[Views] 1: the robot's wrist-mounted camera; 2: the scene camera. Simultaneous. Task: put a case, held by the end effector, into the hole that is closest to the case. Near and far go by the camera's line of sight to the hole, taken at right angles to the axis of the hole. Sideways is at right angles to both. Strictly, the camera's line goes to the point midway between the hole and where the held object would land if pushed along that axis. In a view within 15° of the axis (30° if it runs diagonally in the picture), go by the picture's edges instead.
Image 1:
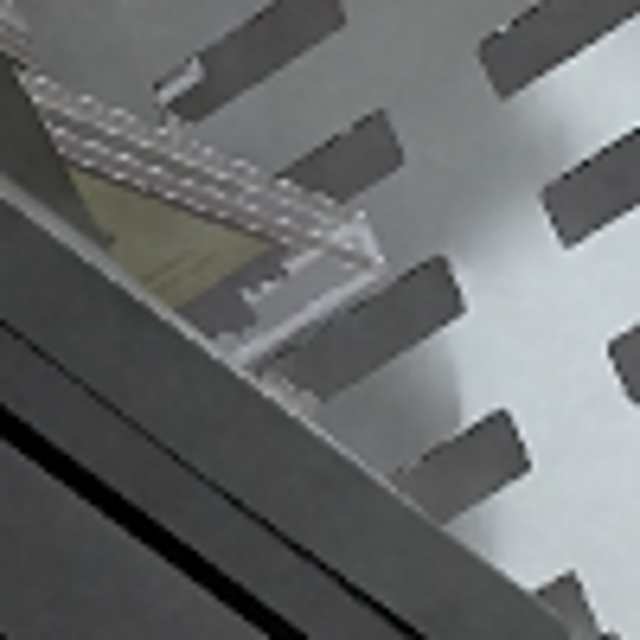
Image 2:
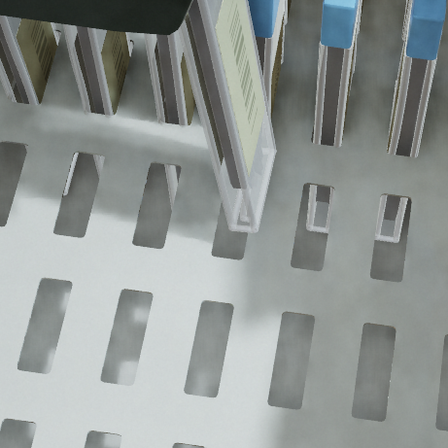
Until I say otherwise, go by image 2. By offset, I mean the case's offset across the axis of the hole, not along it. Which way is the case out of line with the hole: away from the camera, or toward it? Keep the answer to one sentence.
It is out of line away from the camera.
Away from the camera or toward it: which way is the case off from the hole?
away
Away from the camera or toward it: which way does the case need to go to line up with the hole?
toward
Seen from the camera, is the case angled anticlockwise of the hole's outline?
No
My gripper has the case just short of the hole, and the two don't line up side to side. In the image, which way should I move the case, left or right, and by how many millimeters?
Left, 3 mm
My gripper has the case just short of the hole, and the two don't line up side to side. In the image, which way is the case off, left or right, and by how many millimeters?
Right, 3 mm
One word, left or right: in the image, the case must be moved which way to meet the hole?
left
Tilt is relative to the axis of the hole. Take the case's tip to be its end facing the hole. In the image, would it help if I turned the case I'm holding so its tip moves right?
No
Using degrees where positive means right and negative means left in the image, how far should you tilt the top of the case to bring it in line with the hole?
7°
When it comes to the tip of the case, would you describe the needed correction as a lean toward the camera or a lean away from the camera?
Away
